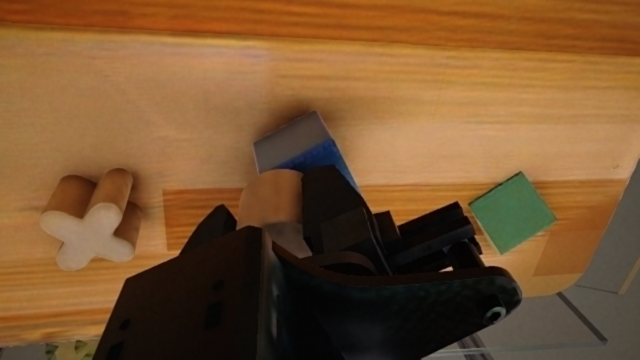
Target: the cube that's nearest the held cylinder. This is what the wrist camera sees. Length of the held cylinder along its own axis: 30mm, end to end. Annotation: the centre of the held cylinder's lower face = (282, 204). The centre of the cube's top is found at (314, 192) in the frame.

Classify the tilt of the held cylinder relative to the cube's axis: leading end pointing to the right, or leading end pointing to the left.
right
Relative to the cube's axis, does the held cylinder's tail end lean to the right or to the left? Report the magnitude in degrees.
7 degrees left
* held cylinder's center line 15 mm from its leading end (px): (282, 230)
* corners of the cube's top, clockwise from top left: (257, 180), (333, 139), (367, 204), (297, 240)
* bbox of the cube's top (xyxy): [257, 139, 367, 240]
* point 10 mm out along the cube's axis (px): (320, 208)
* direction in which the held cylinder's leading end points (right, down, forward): [-0.08, -0.50, 0.86]
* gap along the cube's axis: 2.4 mm
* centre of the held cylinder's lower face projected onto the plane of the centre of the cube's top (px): (281, 201)
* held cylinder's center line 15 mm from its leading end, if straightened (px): (288, 230)
